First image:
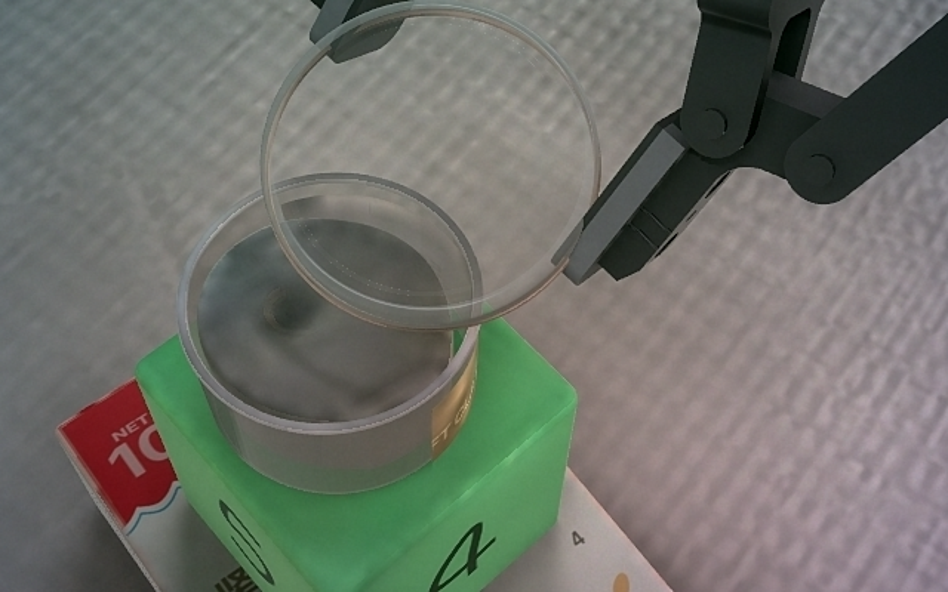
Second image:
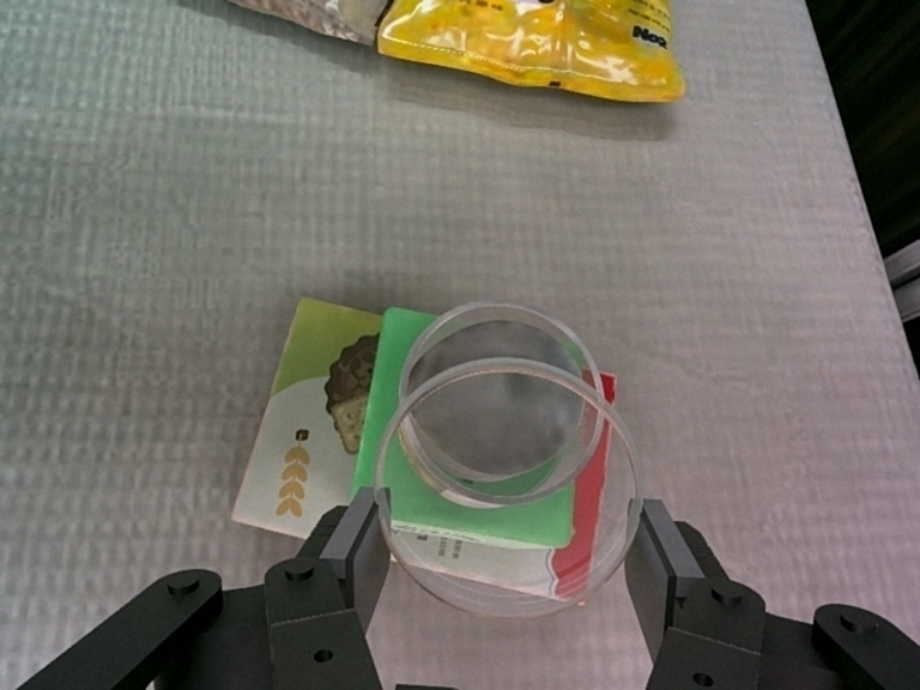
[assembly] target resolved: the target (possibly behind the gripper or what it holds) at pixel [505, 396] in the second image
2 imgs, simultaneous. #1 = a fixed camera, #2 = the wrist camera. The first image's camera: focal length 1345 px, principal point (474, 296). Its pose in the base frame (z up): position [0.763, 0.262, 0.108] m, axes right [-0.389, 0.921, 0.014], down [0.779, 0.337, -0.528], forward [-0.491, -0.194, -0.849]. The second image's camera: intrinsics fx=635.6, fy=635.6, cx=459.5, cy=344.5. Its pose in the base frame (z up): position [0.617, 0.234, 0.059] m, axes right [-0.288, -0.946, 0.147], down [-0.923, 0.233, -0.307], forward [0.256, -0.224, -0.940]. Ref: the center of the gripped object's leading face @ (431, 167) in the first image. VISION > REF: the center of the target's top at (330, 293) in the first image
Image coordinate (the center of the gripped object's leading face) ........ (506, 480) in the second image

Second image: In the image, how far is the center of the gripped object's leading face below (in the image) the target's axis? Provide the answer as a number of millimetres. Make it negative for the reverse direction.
25.1

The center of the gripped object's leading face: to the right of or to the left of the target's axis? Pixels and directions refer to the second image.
Left

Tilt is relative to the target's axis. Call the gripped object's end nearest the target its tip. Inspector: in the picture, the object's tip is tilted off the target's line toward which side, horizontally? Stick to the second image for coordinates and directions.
Right

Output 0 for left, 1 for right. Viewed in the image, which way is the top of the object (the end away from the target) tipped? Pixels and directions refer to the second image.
0

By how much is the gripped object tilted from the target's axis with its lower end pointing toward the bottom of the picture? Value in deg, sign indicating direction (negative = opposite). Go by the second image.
17

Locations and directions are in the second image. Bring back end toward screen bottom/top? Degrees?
Toward screen bottom, 17°

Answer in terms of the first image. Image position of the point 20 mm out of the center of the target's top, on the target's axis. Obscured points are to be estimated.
(321, 234)

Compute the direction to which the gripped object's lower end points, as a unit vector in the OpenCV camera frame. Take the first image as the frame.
[0.04, 0.22, 0.97]

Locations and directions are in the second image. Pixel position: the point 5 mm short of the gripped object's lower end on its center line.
(507, 471)

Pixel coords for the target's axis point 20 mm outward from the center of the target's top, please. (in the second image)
(522, 377)

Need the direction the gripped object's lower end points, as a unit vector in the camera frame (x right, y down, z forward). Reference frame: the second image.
[0.03, 0.57, 0.82]

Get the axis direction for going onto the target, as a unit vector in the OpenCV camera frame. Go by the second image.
[-0.15, 0.31, 0.94]

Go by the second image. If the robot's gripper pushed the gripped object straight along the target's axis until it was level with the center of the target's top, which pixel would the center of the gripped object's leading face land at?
(491, 487)

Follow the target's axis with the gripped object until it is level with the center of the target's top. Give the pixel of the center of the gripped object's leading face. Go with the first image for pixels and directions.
(432, 223)

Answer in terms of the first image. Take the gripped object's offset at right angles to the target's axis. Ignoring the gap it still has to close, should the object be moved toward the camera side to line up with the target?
Yes

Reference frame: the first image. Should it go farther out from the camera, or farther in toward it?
Farther in toward the camera, 14.5 mm.
